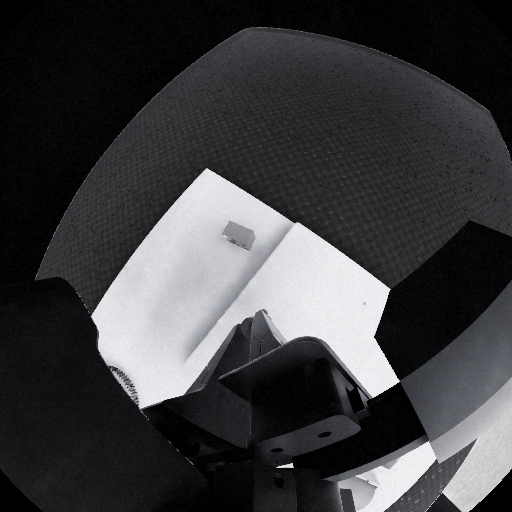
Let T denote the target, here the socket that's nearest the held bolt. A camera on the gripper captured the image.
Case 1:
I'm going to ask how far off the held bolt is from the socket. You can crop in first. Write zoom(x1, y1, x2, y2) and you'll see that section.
zoom(210, 260, 310, 360)
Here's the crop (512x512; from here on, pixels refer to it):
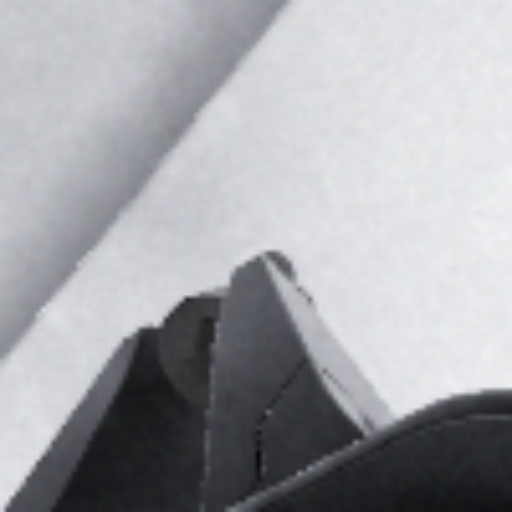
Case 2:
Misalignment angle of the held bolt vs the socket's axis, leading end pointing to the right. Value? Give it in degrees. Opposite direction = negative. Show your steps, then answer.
Leading end at [288, 313]
20 mm back along its center line: [235, 339]
If it were straight, that would be at [277, 316]
The difference has a component of 42.6 px to the left
At about 8.7 px/mm, that's 42.6 / 8.7 = 4.9 mm
Its back end leans asin(4.9 / 20) = 14° that way, so its leading end points to the right
So: 14
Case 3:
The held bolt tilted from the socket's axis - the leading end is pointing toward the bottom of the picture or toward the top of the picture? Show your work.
Leading end at [288, 313]
20 mm back along its center line: [235, 339]
If it were straight, that would be at [277, 316]
The difference has a component of 22.6 px toward the bottom of the picture
At about 8.6 px/mm, that's 22.6 / 8.6 = 2.6 mm
Its back end leans asin(2.6 / 20) = 7° that way, so its leading end points toward the top of the picture
So: up
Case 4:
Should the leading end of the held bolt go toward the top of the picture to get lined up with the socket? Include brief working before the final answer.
Leading end at [288, 313], socket at [263, 278]
Gap along the axis ≈ 14.6 mm
Pushed straight in, it lands at [294, 311]
Its miss has a component of 33.2 px toward the bottom of the picture
Scale that way ≈ 6.89 px/mm
Offset = 33.2 / 6.89 = 4.8 mm
So: yes
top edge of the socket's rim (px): [263, 247]
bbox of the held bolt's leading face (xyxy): [258, 282, 318, 344]
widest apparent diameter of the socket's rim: 62 px
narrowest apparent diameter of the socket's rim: 61 px
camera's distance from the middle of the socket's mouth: 17.1 cm
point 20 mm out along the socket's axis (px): [250, 276]
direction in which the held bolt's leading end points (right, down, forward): [0.35, 0.12, 0.93]
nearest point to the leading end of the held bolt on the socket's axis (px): [254, 277]
